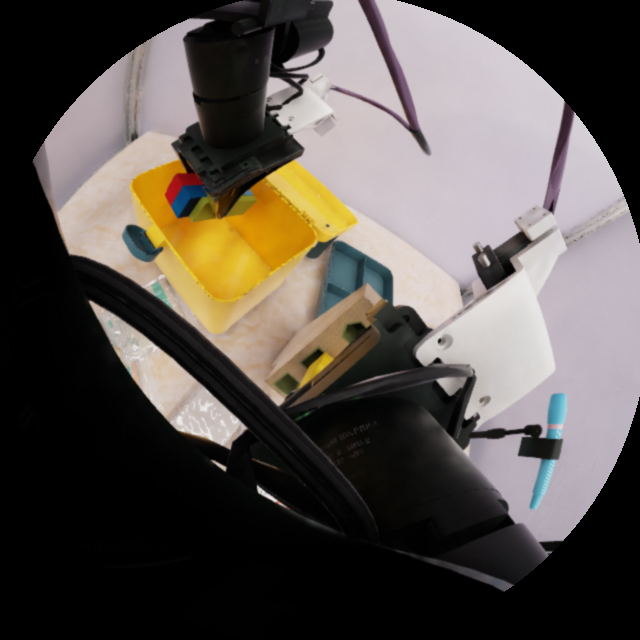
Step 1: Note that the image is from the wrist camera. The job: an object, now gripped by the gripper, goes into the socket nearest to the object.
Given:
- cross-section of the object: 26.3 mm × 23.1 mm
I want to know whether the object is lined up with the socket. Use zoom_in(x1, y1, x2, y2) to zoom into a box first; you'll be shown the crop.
zoom_in(290, 320, 390, 420)
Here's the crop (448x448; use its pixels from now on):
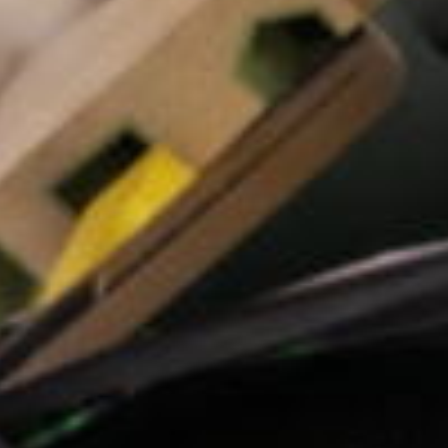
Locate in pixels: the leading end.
[161, 209]
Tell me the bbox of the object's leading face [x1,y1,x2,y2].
[84, 141, 240, 271]
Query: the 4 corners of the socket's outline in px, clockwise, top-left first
[50, 191], [128, 127], [208, 201], [127, 259]
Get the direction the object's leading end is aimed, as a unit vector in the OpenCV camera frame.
[0.25, -0.40, 0.88]
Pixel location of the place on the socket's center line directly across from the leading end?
[127, 197]
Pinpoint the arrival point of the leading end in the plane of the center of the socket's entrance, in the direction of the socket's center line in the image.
[161, 208]
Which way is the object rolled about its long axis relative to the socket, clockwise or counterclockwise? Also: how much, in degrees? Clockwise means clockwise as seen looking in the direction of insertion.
counterclockwise, 3 deg
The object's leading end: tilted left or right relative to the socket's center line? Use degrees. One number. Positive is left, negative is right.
0
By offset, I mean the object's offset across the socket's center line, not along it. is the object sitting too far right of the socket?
yes
